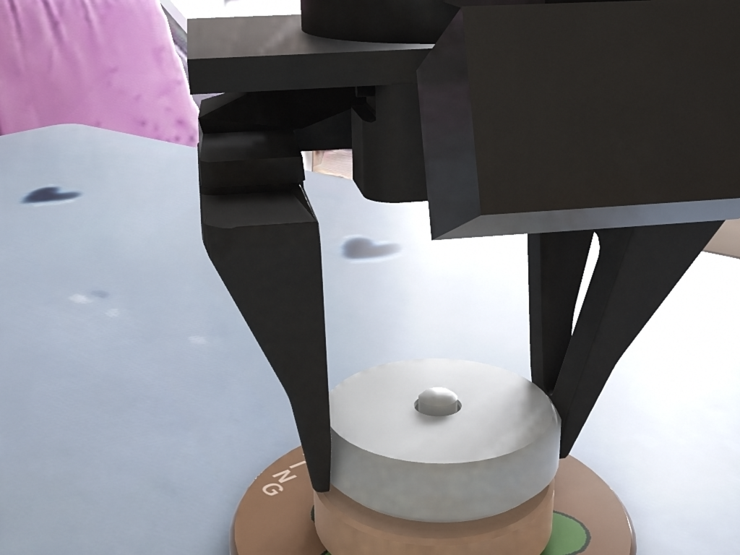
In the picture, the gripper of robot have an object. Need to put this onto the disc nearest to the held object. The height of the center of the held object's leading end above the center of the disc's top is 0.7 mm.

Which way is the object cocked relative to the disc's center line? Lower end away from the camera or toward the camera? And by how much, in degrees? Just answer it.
1.2° toward

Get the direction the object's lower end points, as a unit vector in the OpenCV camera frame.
[0.02, 0.94, 0.34]

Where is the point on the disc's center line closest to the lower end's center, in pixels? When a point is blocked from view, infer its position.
(432, 466)

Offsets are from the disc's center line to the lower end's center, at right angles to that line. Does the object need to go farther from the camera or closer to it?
Closer to the camera, by 2.2 mm.

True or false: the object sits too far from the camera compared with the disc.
True

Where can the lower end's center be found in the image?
(437, 461)

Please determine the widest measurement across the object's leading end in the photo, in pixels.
227

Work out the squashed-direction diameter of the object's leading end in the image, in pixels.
116

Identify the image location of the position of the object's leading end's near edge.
(436, 526)

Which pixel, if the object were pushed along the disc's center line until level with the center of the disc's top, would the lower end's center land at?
(437, 464)

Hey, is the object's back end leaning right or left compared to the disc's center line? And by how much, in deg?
0.3° left

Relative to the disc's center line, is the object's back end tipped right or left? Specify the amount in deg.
0.3° left

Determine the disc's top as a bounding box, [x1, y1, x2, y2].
[313, 411, 554, 540]

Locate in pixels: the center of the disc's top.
(432, 469)
